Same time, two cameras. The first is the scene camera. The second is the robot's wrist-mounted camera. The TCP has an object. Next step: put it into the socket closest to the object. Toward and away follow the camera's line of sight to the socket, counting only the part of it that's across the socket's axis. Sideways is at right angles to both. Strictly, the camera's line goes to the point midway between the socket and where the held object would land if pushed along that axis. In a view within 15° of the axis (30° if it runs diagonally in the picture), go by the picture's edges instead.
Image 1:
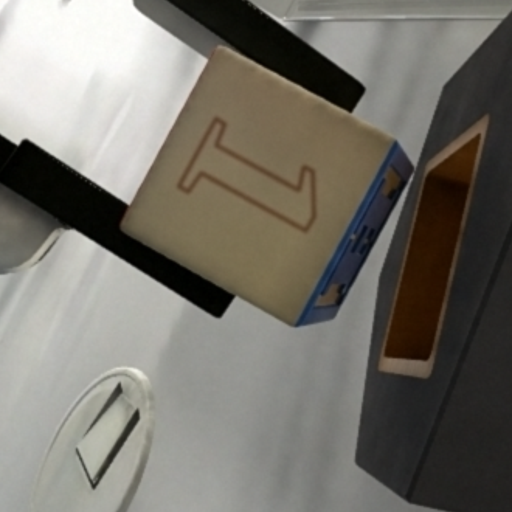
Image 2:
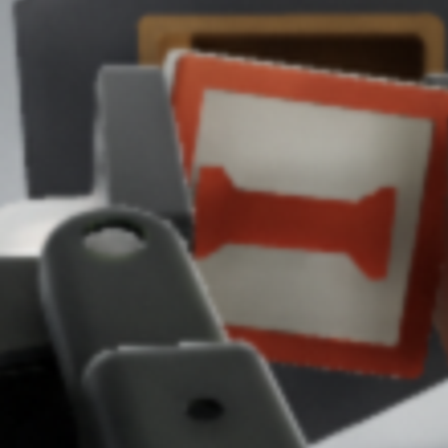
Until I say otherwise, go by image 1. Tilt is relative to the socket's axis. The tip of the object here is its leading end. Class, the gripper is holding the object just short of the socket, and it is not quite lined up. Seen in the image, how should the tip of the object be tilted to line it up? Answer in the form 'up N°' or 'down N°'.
up 13.2°
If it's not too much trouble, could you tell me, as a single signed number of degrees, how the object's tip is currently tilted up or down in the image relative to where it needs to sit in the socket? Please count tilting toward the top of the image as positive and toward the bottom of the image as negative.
-13.2°
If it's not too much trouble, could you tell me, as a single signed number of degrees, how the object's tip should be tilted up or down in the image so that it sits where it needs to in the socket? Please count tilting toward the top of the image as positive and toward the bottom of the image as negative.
+13.2°
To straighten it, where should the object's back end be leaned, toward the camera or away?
It should be leaned toward the camera.
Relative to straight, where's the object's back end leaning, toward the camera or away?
It's leaning away from the camera.
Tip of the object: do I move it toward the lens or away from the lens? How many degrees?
Away from the lens, 16.7°
